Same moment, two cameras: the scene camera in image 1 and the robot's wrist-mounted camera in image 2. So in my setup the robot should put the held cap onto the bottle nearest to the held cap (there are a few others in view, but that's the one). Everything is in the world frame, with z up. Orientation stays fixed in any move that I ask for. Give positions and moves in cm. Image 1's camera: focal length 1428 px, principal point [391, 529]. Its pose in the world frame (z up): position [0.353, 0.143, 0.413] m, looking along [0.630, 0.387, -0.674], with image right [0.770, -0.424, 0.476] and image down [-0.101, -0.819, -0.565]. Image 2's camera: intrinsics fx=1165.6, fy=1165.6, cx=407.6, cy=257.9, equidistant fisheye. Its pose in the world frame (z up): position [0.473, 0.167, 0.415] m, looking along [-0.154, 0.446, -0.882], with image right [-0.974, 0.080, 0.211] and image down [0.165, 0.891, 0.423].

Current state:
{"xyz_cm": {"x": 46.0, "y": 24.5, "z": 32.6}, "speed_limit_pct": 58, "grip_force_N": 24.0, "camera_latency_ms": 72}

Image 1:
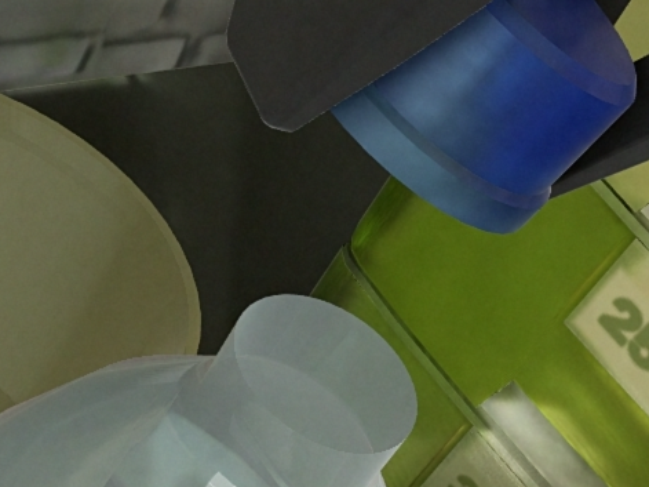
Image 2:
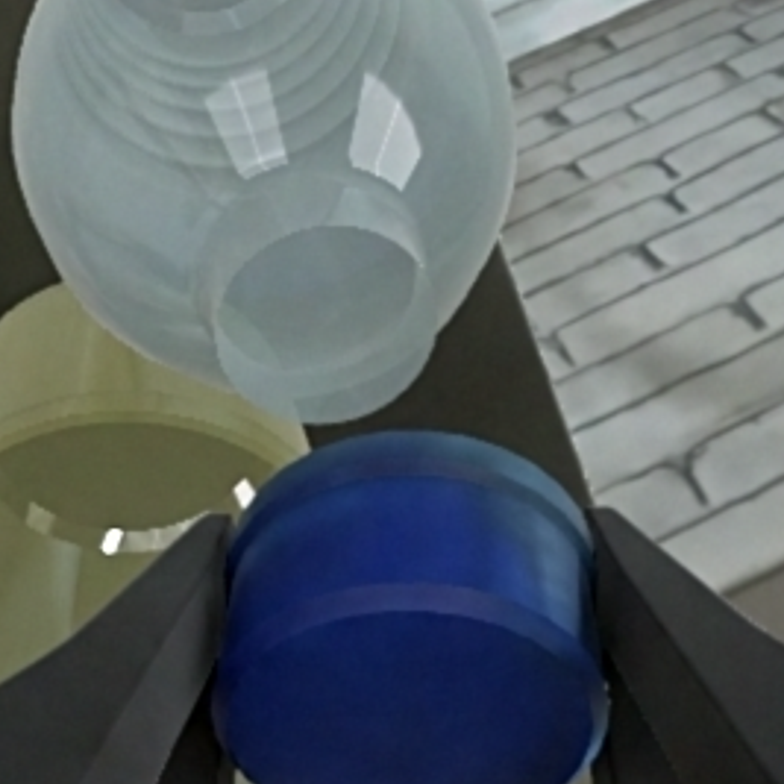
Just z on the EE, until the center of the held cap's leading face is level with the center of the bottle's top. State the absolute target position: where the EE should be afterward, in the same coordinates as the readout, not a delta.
{"x": 46.0, "y": 24.5, "z": 29.3}
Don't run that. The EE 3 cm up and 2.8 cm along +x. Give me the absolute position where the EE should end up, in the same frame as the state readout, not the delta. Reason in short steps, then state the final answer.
Now at {"x": 46.0, "y": 24.5, "z": 32.6}
Move by {"x": 2.8, "y": 0.0, "z": 3.0}
x: 46.0 + 2.8 = 48.8
y: 24.5 + 0.0 = 24.5
z: 32.6 + 3.0 = 35.6
=> {"x": 48.8, "y": 24.5, "z": 35.6}
